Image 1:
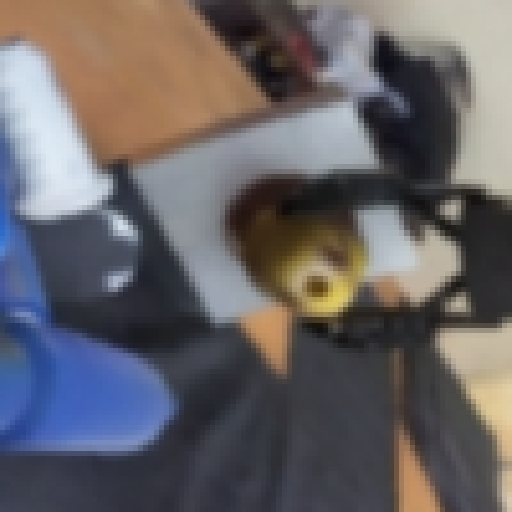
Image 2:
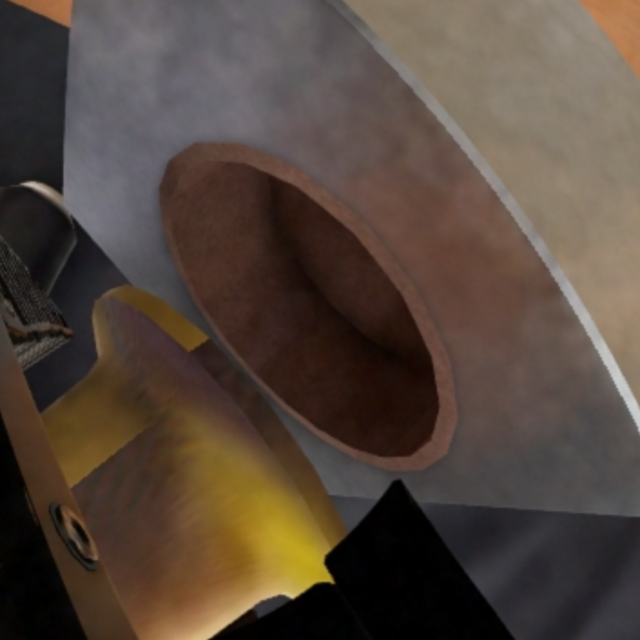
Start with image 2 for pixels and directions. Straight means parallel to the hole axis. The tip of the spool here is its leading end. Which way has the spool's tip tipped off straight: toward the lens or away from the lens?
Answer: Away from the lens, by 2°.
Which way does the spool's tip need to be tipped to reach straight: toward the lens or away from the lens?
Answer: Toward the lens, by 2°.
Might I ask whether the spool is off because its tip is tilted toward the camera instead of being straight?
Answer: No
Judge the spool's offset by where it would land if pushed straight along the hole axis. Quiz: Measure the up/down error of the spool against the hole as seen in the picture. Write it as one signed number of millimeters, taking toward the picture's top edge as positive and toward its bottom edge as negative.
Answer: -11.9 mm
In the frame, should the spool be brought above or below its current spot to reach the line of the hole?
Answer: Above
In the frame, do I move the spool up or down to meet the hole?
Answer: up
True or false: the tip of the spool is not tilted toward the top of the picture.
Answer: True
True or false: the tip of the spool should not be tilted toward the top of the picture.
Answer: False
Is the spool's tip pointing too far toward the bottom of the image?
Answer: Yes
